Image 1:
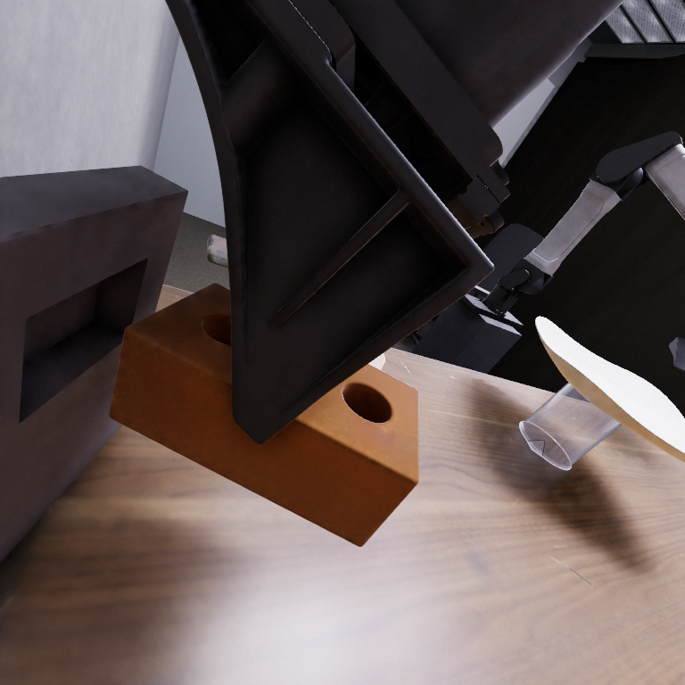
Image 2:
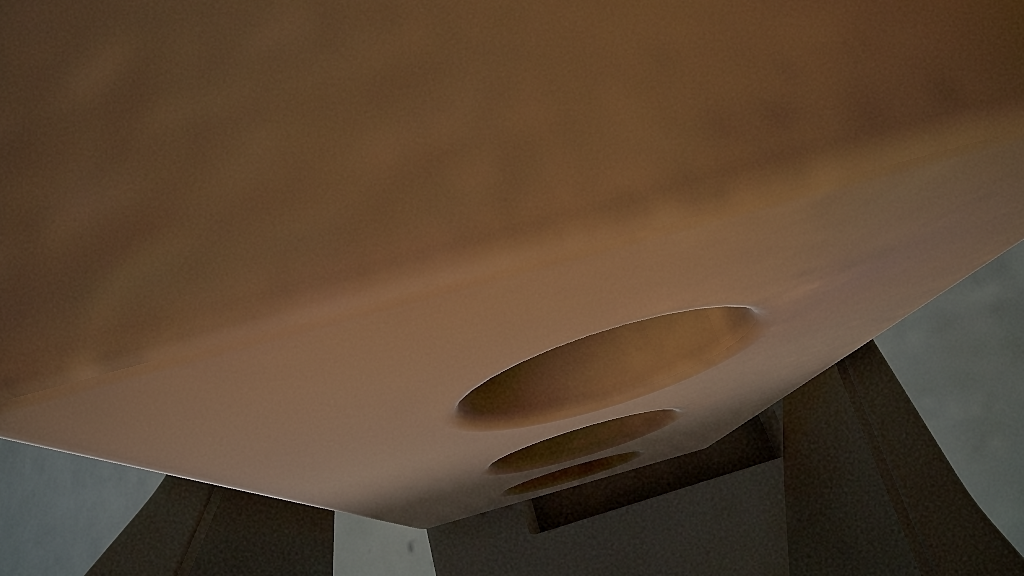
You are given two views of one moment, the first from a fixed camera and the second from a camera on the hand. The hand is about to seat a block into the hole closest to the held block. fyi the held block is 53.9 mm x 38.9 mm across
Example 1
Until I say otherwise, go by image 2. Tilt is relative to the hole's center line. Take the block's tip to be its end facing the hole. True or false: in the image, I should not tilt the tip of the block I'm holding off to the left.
True
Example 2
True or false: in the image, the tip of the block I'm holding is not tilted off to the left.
False
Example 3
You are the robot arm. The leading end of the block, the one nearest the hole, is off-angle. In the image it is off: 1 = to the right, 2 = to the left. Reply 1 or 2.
2
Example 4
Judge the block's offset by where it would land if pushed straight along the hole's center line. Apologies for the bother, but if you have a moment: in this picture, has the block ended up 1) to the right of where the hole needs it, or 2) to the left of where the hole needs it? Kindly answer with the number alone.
2
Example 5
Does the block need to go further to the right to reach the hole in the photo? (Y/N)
Y
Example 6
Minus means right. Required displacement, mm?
-16.1 mm
